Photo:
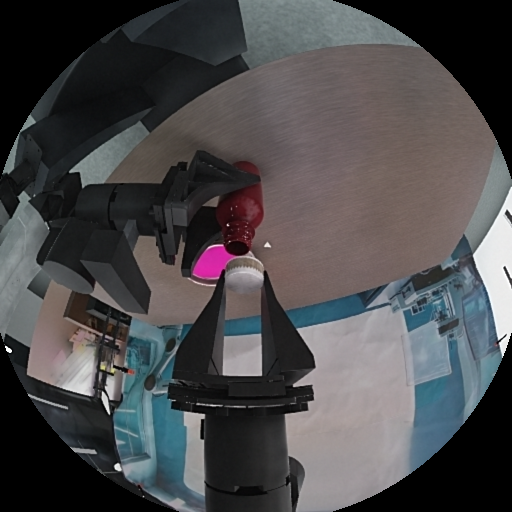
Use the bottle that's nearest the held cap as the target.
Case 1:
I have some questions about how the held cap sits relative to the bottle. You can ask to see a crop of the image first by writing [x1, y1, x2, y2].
[190, 200, 300, 310]
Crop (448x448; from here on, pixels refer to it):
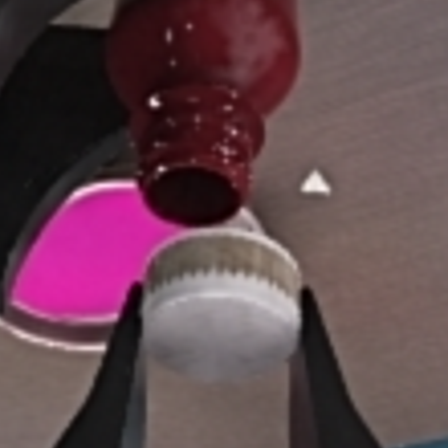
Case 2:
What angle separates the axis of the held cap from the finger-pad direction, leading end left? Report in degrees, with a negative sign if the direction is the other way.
-1
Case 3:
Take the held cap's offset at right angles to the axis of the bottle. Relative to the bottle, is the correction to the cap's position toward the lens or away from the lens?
Away from the lens
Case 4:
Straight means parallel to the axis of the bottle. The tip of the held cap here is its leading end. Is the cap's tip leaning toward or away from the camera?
It's leaning away from the camera.
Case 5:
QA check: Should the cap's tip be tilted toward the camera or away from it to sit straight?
The tip should be tilted 6° toward the camera.
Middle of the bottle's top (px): [192, 198]
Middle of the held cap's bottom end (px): [221, 279]
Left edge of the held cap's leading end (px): [143, 274]
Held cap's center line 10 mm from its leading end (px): [219, 321]
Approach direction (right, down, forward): [-0.01, -0.80, 0.60]
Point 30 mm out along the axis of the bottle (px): [185, 311]
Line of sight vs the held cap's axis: 51°
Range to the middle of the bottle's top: 17.1 cm
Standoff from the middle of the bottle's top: 28.5 mm
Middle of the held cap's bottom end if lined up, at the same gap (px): [186, 305]
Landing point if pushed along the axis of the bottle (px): [224, 169]
